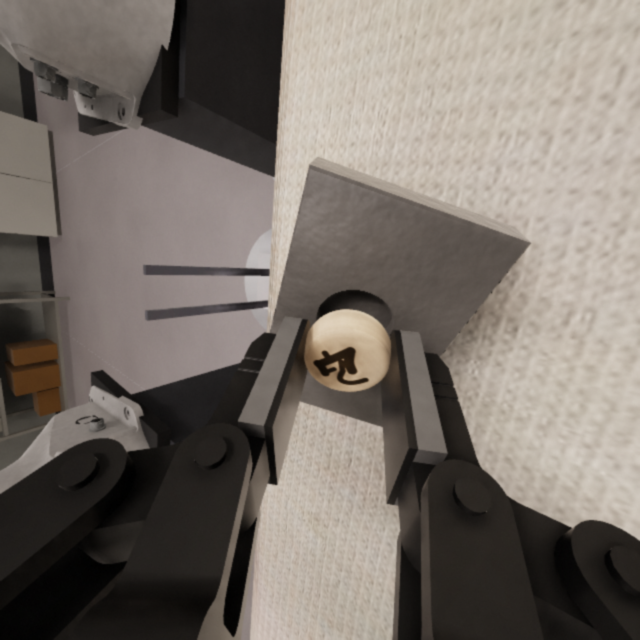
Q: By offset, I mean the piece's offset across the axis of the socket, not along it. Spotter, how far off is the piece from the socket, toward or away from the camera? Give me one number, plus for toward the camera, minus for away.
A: +2 mm

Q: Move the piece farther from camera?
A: Yes

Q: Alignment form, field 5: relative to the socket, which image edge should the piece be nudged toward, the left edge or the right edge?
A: Right edge

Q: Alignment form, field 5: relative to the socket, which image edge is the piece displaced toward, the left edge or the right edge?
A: Left edge

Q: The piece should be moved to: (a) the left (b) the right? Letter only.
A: b
